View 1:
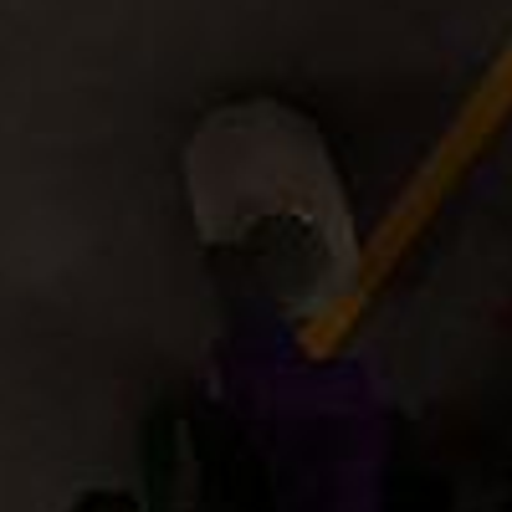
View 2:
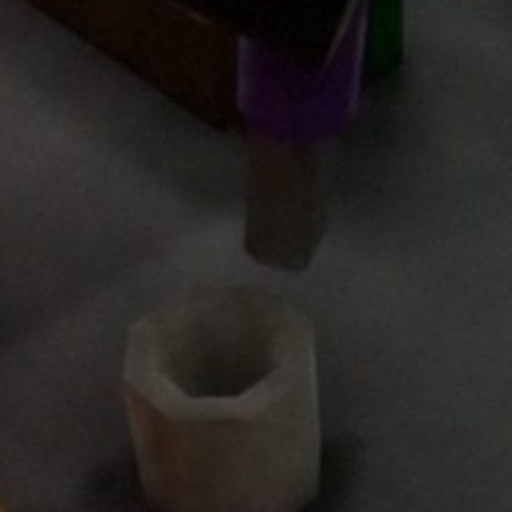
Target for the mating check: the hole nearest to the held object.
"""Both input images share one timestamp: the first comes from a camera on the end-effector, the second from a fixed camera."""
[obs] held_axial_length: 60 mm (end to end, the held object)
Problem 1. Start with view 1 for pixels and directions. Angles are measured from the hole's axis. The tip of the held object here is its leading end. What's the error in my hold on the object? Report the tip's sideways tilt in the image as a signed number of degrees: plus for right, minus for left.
-3°
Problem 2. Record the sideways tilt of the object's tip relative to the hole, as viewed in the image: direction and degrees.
Left, 3°
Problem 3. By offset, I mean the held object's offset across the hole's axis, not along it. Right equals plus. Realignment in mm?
8 mm
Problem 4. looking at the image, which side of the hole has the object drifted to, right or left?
left
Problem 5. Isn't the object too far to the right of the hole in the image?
No
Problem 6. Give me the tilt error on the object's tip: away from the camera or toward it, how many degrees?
Away from the camera, 7°
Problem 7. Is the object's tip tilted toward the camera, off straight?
No.
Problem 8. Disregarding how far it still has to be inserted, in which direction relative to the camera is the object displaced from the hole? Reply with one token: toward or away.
toward
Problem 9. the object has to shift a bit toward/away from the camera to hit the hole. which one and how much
away, 8 mm
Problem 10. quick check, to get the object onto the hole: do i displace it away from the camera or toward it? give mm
away from the camera, 8 mm
